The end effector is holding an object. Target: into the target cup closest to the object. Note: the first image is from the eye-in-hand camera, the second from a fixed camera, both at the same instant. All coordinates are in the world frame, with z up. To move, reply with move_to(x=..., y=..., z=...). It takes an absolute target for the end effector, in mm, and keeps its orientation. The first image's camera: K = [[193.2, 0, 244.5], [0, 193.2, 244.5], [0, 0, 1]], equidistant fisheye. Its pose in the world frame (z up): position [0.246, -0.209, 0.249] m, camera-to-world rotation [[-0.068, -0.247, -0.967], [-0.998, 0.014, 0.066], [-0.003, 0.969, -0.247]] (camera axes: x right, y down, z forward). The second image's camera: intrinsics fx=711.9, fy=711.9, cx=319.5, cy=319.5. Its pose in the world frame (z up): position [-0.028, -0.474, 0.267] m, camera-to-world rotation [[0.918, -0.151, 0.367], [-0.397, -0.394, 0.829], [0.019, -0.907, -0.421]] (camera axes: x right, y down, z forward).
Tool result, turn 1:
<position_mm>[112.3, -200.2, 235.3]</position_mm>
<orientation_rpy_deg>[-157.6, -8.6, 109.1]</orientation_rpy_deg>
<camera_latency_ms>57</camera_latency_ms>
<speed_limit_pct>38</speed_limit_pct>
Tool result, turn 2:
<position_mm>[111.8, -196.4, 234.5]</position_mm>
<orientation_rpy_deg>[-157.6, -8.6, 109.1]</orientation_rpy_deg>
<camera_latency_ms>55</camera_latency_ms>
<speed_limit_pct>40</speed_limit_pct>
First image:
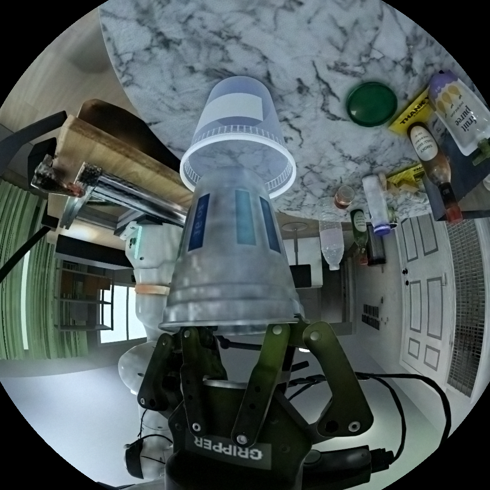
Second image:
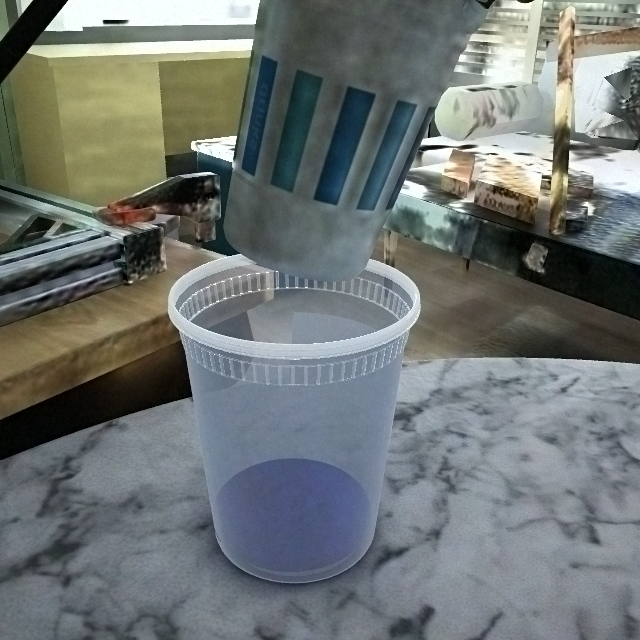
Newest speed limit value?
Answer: 40%
